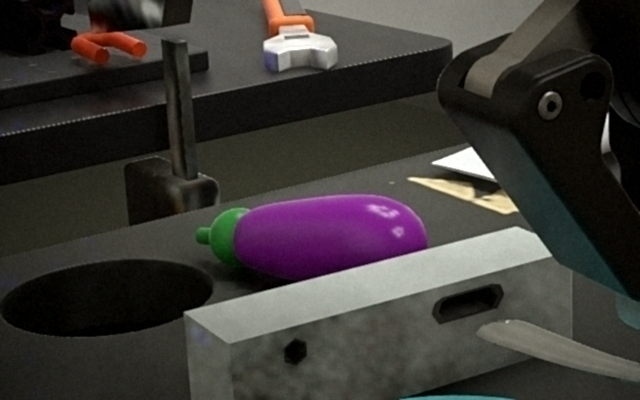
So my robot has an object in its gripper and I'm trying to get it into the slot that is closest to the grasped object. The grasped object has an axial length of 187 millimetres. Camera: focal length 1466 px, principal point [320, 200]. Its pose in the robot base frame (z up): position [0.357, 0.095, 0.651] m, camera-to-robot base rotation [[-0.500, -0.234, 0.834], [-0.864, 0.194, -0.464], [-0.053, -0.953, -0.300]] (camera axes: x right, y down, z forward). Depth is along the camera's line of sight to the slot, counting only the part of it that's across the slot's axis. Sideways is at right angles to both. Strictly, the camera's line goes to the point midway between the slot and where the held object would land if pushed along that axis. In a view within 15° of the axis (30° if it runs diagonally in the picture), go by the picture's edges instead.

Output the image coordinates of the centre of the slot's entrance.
[468, 303]
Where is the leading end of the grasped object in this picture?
[491, 325]
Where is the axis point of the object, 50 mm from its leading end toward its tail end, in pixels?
[608, 371]
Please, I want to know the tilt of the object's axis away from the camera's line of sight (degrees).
38°
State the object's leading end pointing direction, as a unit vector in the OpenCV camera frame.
[-0.47, -0.15, 0.87]
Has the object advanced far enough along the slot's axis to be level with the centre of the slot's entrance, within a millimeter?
No
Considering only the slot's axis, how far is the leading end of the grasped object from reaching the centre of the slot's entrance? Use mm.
10.6 mm
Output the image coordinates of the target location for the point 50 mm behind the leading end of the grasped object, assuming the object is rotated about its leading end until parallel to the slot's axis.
[611, 387]
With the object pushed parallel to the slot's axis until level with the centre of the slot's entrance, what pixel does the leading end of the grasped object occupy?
[468, 314]
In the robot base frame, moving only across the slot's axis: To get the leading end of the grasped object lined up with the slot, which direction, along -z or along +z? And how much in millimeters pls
+z, 3.3 mm
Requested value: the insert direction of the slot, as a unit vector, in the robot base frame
[1.00, 0.00, 0.00]
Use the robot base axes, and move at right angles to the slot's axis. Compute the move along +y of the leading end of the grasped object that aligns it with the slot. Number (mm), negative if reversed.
+0.1
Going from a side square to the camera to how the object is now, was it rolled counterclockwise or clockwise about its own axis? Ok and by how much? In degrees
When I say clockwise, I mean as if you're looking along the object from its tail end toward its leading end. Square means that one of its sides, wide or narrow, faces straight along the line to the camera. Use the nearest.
Counterclockwise, 31°
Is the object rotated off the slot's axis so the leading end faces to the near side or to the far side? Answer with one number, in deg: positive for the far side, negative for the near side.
+4
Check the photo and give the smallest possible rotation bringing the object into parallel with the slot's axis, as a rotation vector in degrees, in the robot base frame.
[0, -5, 1]
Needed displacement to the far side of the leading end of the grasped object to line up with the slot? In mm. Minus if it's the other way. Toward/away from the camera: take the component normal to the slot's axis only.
-1.9
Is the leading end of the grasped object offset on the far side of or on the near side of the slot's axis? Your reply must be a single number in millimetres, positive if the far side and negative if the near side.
+1.9
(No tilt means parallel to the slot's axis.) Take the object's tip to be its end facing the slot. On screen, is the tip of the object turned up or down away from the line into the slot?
down
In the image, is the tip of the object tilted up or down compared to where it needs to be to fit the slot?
down
